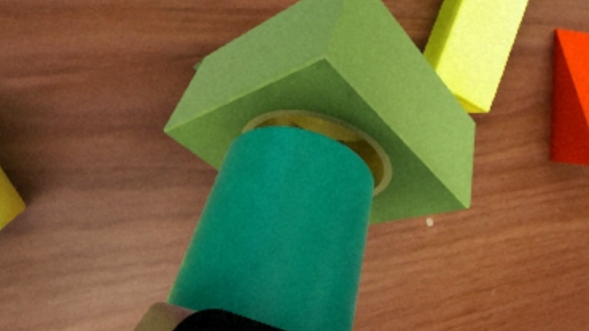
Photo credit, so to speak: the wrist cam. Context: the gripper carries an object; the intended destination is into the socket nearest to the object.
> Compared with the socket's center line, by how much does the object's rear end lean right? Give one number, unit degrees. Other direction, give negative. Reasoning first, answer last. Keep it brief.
Leading end at (300, 172)
20 mm back along its center line: (273, 266)
If it were straight, that would be at (270, 266)
The difference has a component of 3.4 px right
At about 5.76 px/mm, that's 3.4 / 5.76 = 0.6 mm
Its rear end leans asin(0.6 / 20) = 2° that way, so its leading end points left
Answer: +2
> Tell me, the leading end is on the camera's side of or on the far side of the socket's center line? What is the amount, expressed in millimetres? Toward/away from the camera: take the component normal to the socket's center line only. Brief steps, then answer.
Leading end at (300, 172), socket at (315, 161)
Gap along the axis ≈ 7.8 mm
Pushed straight in, it lands at (310, 141)
Its miss has a component of 18.0 px towards the camera
Scale that way ≈ 2.55 px/mm
Offset = 18.0 / 2.55 = 7.1 mm
Answer: 7.1 mm to the camera's side
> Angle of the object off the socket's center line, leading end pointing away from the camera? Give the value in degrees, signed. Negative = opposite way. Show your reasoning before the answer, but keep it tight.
If it were straight, the object would be seen about 59° from end-on
It's seen about 58° from end-on
Its rear end leans 59 - 58 = 1° towards the camera, so its leading end points away from the camera
Answer: +1
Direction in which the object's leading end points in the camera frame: [0.18, -0.78, 0.60]
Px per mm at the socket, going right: 4.5
